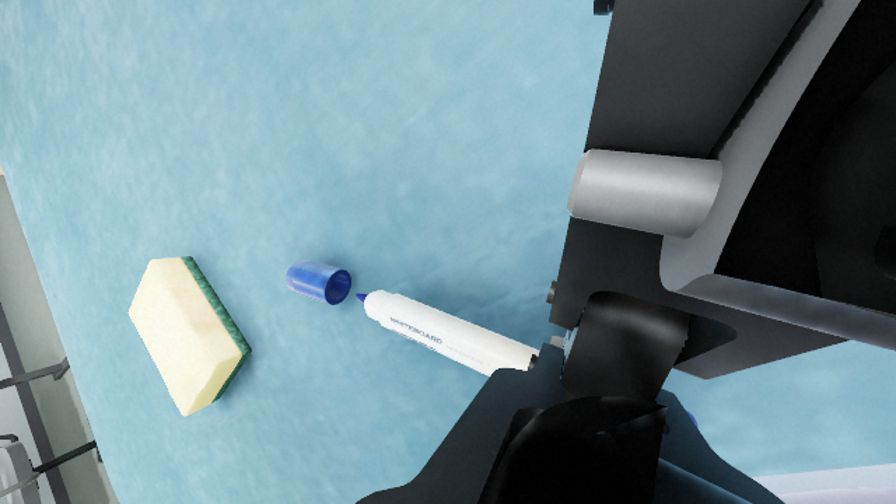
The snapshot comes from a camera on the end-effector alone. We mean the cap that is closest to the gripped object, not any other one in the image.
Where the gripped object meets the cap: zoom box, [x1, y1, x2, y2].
[280, 230, 420, 370]
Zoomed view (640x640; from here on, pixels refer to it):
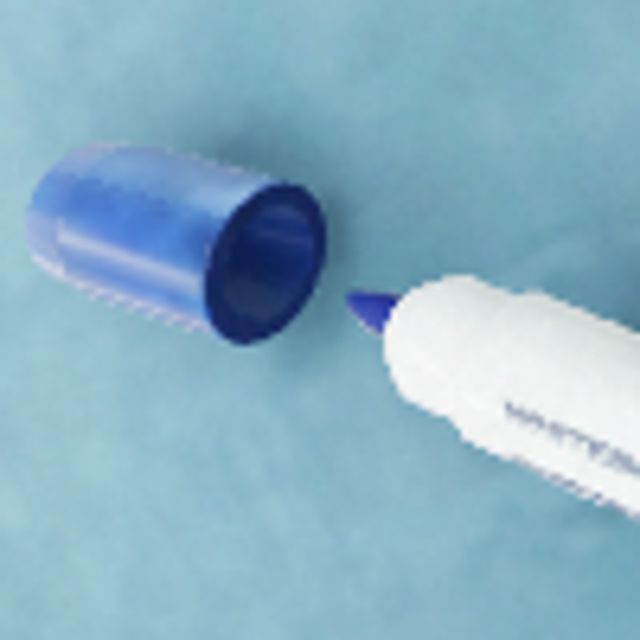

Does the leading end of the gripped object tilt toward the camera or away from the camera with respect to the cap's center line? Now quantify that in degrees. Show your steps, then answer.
If it were straight, the gripped object would be seen about 54° from end-on
It's seen about 53° from end-on
Its tail end leans 54 - 53 = 1° toward the camera, so its leading end points away from the camera
So: Away, 1°

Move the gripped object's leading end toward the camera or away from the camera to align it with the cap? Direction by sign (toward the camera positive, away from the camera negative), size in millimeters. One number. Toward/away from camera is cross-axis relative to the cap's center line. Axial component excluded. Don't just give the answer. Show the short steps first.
Leading end at x=351, y=299, cap at x=270, y=264
Gap along the axis ≈ 17.4 mm
Pushed straight in, it lands at x=224, y=261
Its miss has a component of 43.6 px toward the camera
Scale that way ≈ 6.14 px/mm
Offset = 43.6 / 6.14 = 7.1 mm
So: -7.1

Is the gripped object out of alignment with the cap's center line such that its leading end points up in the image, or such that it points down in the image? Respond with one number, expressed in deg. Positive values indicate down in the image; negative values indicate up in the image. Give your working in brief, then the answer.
Leading end at x=351, y=299
30 mm back along its center line: x=588, y=402
If it were straight, that would be at x=601, y=374
The difference has a component of 30.6 px down in the image
At about 10.79 px/mm, that's 30.6 / 10.79 = 2.8 mm
Its tail end leans asin(2.8 / 30) = 5° that way, so its leading end points up in the image
So: -5
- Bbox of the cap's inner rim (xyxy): [223, 205, 313, 322]
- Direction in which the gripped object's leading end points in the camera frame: [-0.88, -0.27, 0.39]
